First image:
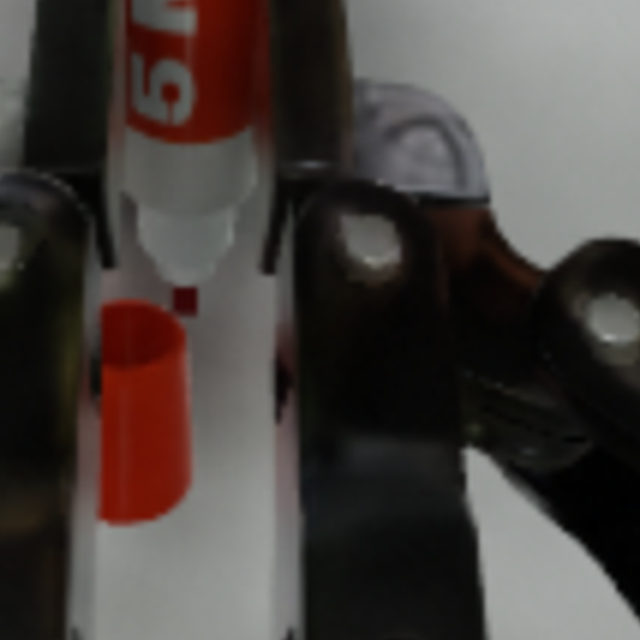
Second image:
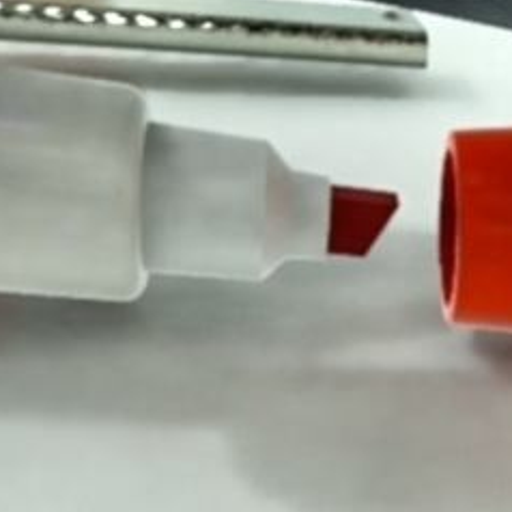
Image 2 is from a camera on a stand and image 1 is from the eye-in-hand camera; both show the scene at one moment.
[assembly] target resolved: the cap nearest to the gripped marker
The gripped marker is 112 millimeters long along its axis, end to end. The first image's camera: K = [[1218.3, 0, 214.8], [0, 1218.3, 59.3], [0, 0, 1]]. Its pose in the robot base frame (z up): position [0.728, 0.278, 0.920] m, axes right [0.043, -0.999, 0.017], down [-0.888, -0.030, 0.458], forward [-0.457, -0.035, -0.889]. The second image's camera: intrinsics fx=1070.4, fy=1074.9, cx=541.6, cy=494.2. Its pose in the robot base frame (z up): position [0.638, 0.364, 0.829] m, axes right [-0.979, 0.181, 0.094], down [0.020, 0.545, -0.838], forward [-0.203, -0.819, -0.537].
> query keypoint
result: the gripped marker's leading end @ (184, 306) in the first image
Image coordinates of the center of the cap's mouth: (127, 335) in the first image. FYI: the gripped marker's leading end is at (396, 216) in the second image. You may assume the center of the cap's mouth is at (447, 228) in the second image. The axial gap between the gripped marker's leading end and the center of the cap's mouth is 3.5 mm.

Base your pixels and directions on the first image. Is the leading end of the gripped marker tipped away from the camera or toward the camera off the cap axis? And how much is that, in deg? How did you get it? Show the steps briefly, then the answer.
Leading end at (184, 306)
30 mm back along its center line: (188, 110)
If it were straight, that would be at (193, 97)
The difference has a component of 12.2 px toward the camera
At about 4.36 px/mm, that's 12.2 / 4.36 = 2.8 mm
Its tail end leans asin(2.8 / 30) = 5° that way, so its leading end points away from the camera
So: Away, 5°
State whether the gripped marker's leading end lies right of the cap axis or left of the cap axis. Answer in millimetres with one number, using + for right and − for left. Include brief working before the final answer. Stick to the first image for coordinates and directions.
Leading end at (184, 306), cap at (127, 335)
Gap along the axis ≈ 3.5 mm
Pushed straight in, it lands at (183, 328)
Its miss has a component of 56.6 px right
Scale that way ≈ 7.97 px/mm
Offset = 56.6 / 7.97 = 7.1 mm
So: 7.1
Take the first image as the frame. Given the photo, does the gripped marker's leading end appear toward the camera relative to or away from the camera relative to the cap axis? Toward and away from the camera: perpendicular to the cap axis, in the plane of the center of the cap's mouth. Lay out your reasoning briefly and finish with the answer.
The first image: leading end at (184, 306), cap at (127, 335)
The second image: leading end at (396, 216), cap at (447, 228)
Let g be the gap along the axis, d the offset away from the first image's camera, and s the offset to the right in the first image
s ≈ 7.1 mm
In the first image it looks 3.5 mm out along the axis: 0.76 g + 0.64 d - 0.02 s = 3.5
In the second image it looks -0.9 mm across the axis (down is positive): 0.95 d - 0.32 s = -0.9
Solving: g = 3.6 mm, d = 1.4 mm
So: Away
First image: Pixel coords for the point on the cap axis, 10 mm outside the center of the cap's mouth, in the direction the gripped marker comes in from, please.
(127, 270)
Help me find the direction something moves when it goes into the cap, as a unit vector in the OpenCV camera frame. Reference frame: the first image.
[-0.04, 0.89, 0.46]
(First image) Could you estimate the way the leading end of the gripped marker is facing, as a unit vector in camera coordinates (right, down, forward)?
[-0.03, 0.84, 0.54]
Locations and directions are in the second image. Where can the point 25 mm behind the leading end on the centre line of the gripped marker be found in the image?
(74, 177)
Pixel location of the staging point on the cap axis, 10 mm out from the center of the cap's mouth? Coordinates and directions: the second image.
(317, 224)
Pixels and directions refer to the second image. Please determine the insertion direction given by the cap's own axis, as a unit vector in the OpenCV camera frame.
[0.98, -0.02, 0.20]
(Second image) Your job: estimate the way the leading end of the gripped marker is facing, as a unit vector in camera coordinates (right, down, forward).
[0.96, 0.05, 0.27]
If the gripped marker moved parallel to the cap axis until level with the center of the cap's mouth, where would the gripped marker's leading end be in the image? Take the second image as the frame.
(437, 217)
